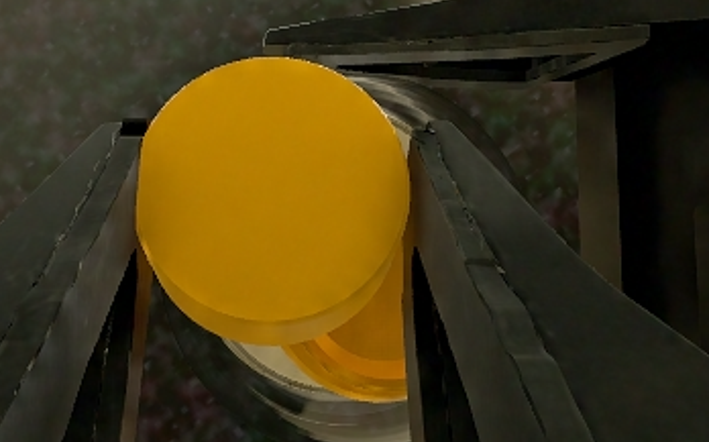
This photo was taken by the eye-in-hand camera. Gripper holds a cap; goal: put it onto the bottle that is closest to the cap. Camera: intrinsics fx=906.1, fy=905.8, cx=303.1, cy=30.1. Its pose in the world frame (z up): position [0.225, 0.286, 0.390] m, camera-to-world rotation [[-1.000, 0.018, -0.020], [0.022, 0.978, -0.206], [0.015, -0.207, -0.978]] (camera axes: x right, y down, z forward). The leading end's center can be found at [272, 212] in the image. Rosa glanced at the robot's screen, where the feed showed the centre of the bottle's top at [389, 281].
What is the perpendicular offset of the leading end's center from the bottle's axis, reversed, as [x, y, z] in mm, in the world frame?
[-13.6, 8.2, 0.0]
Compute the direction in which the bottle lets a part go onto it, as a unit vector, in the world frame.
[0.00, 0.00, -1.00]
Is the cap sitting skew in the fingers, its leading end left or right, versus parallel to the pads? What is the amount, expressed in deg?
0°
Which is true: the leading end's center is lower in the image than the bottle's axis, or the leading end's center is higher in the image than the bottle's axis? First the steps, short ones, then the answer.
Leading end at [272, 212], bottle at [389, 281]
Gap along the axis ≈ 5.4 mm
Pushed straight on, it lands at [273, 213]
Its miss has a component of 68.4 px toward the top of the picture
Scale that way ≈ 8.62 px/mm
Offset = 68.4 / 8.62 = 7.9 mm
Answer: higher
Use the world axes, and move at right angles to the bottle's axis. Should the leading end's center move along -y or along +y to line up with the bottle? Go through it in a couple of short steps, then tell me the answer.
Move right ≈ 13.8 mm, along [-1.00, 0.02, 0.00]
Move toward the bottom of the picture ≈ 7.9 mm, along [0.02, 1.00, 0.00]
y: 13.8 × 0.02 + 7.9 × 1.0 = 8.2 mm
Answer: +y
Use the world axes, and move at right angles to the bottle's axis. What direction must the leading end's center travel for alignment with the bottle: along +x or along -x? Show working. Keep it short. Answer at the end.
Move right ≈ 13.8 mm, along [-1.00, 0.02, 0.00]
Move toward the bottom of the picture ≈ 7.9 mm, along [0.02, 1.00, 0.00]
x: 13.8 × -1.0 + 7.9 × 0.02 = -13.6 mm
Answer: -x
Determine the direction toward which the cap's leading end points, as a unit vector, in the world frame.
[0.01, 0.25, -0.97]
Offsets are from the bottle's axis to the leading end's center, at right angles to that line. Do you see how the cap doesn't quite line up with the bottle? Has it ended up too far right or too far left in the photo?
It's ended up too far left.
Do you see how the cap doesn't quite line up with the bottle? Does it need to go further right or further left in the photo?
It needs to go further right.
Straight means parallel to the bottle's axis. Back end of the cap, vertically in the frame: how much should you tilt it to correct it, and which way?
15°, down
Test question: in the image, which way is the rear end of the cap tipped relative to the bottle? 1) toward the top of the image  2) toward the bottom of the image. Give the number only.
1
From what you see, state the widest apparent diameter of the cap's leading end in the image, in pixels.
255 px
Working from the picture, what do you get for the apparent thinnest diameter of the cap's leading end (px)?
250 px
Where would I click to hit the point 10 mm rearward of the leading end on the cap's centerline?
[271, 187]
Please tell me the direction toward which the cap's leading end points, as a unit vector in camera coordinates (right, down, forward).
[-0.02, 0.45, 0.89]
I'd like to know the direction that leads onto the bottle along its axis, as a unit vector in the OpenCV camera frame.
[-0.02, 0.21, 0.98]
